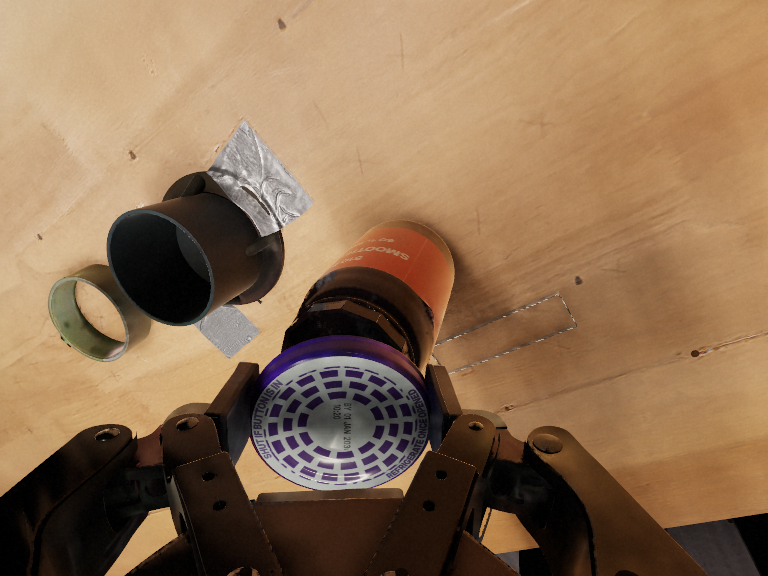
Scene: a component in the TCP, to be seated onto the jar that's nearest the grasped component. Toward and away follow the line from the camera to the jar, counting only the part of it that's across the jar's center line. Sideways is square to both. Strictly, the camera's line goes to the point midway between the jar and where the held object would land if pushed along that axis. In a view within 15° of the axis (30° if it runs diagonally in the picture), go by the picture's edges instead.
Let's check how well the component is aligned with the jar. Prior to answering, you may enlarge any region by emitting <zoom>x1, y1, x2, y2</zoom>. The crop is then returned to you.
<zoom>210, 240, 510, 540</zoom>
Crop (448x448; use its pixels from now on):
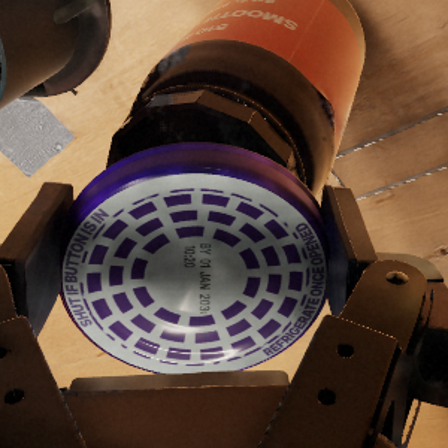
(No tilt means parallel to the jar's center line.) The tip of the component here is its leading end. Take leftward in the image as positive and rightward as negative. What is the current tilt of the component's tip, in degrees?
17°
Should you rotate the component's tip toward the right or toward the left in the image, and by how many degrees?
Toward the right, 17°
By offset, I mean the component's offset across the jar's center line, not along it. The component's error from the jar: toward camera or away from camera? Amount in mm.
Toward camera, 7 mm.
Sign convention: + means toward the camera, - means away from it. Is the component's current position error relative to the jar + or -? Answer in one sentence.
The error is +.
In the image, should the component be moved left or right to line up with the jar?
Left
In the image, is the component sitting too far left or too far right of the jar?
Right
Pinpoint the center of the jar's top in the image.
[197, 193]
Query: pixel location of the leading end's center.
[197, 255]
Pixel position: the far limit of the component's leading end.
[149, 346]
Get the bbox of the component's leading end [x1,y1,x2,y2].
[60, 141, 330, 351]
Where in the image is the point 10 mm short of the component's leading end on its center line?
[196, 284]
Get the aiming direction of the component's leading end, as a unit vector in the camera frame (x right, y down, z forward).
[-0.06, -0.43, 0.90]
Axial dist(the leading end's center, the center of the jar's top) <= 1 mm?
No
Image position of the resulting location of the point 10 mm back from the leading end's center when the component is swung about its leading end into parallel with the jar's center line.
[183, 282]
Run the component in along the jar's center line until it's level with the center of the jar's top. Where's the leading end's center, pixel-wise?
[231, 189]
